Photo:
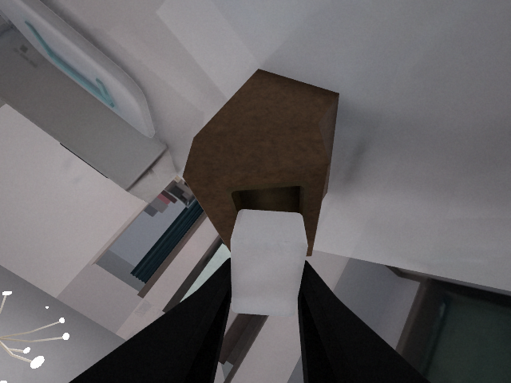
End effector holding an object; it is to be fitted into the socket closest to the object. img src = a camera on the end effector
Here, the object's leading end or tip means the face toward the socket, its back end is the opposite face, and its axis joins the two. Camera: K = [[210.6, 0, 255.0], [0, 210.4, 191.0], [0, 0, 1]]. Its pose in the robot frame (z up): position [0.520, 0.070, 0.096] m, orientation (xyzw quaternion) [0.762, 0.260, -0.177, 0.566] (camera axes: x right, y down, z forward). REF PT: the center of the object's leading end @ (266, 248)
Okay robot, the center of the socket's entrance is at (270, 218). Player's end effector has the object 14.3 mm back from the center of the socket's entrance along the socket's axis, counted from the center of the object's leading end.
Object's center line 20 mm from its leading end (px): (264, 278)
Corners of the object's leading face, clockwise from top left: (236, 207), (303, 211), (291, 282), (238, 277)
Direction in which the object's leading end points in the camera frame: [0.09, -0.49, 0.87]
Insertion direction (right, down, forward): [0.01, -0.80, 0.60]
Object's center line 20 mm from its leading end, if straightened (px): (267, 286)
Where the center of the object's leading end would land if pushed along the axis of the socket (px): (266, 226)
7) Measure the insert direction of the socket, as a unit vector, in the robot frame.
[-0.45, -0.40, -0.80]
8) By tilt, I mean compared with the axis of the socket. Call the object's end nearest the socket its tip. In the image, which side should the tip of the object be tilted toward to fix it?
Left
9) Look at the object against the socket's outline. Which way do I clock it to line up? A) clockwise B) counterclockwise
B
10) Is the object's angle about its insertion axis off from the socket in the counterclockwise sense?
No.
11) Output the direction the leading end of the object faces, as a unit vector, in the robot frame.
[-0.20, -0.70, -0.68]
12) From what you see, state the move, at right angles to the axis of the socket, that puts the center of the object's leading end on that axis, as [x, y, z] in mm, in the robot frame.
[-1.9, 8.6, -3.2]
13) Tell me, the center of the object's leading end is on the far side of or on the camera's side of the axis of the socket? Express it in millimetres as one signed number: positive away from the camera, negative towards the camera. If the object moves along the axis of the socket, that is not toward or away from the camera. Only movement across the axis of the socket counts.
9.0
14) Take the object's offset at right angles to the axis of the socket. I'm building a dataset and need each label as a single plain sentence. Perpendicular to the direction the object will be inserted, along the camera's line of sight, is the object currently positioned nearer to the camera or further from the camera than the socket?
It is positioned further from the camera.
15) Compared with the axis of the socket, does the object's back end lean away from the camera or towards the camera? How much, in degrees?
Towards, 24 degrees
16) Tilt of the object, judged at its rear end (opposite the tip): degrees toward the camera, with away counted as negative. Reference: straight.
24°
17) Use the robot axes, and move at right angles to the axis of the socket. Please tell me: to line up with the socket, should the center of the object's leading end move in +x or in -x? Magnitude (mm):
-x, 1.9 mm
